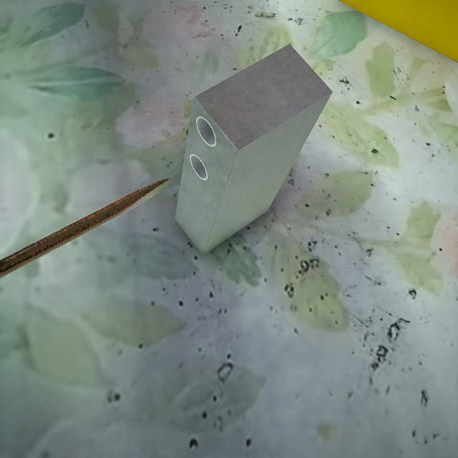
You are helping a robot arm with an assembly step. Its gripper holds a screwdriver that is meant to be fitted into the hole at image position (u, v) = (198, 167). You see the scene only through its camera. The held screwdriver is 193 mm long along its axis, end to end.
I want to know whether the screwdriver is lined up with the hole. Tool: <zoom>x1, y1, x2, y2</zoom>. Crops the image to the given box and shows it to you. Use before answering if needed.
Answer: <zoom>80, 100, 240, 260</zoom>
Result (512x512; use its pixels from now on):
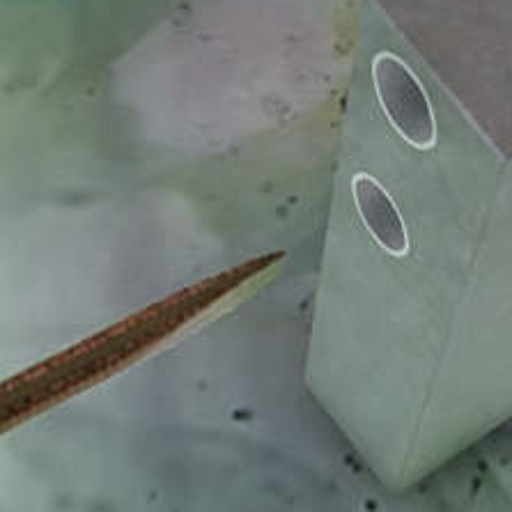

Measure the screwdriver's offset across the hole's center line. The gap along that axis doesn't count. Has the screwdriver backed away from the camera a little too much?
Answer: No

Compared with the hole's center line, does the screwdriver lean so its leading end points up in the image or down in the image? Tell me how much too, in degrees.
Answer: Down, 3.6°

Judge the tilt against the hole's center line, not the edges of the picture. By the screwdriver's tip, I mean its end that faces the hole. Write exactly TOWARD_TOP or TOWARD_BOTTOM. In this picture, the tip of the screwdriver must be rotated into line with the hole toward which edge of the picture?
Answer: TOWARD_TOP

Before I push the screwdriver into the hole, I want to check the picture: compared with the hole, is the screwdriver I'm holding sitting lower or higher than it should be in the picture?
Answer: higher

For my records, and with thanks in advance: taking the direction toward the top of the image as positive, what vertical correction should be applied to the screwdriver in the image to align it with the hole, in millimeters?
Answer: -1.3 mm

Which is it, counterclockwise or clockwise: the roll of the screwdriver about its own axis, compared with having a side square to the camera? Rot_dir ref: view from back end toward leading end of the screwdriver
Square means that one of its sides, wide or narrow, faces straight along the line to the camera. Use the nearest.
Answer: Counterclockwise

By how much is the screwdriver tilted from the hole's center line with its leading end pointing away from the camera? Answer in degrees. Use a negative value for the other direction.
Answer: 2.6

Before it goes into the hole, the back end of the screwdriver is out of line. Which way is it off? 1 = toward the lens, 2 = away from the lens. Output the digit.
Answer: 1

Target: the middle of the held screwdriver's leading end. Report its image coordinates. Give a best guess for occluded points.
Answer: (281, 262)

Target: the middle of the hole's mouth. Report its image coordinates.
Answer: (380, 215)

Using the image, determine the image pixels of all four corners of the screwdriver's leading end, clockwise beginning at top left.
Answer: (281, 247), (286, 254), (282, 277), (276, 269)

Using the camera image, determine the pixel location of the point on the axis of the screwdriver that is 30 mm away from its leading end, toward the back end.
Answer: (44, 386)

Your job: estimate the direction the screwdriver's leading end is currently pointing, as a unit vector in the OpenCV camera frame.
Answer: [0.80, -0.47, 0.38]

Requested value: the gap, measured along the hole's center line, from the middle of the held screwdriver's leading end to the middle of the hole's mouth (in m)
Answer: 0.0164 m

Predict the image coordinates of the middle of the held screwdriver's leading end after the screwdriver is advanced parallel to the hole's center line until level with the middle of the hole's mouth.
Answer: (397, 191)

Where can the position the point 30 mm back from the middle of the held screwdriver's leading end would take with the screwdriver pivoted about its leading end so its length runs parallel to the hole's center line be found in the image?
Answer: (51, 402)
